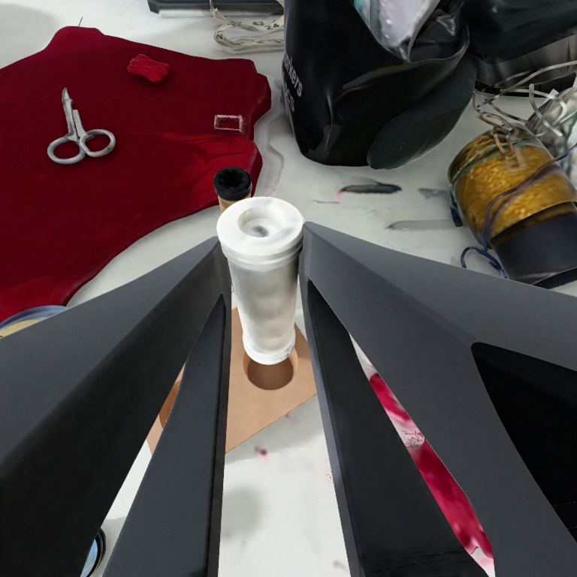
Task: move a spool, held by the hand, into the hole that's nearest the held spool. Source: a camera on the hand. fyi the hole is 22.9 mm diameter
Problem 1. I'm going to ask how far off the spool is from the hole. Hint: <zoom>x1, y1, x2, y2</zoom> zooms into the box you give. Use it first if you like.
<zoom>170, 170, 440, 440</zoom>
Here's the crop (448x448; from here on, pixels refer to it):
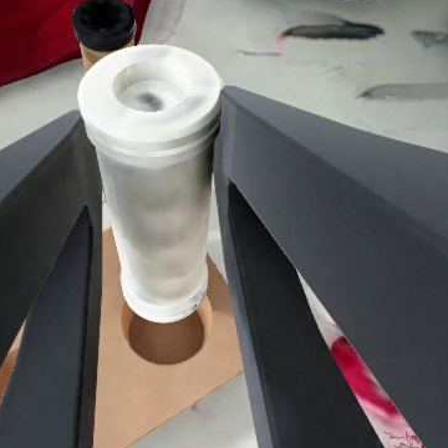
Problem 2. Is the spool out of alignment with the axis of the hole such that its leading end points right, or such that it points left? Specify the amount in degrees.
2° right
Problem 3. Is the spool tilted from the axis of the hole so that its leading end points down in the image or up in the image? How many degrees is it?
12° down
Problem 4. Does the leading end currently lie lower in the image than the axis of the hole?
no
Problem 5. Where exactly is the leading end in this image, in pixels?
[165, 283]
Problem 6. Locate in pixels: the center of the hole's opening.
[167, 316]
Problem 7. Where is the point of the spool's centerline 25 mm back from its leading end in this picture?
[161, 222]
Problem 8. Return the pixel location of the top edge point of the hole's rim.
[168, 272]
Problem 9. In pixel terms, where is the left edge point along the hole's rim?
[121, 316]
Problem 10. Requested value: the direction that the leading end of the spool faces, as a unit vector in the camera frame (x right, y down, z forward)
[-0.02, 0.61, 0.79]
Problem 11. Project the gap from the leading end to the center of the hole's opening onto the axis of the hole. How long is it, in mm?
Can't tell exactly when looking along the axis: roughly 8 to 21 mm. A side view would settle it.
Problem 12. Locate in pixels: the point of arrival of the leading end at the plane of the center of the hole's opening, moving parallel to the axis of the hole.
[165, 296]
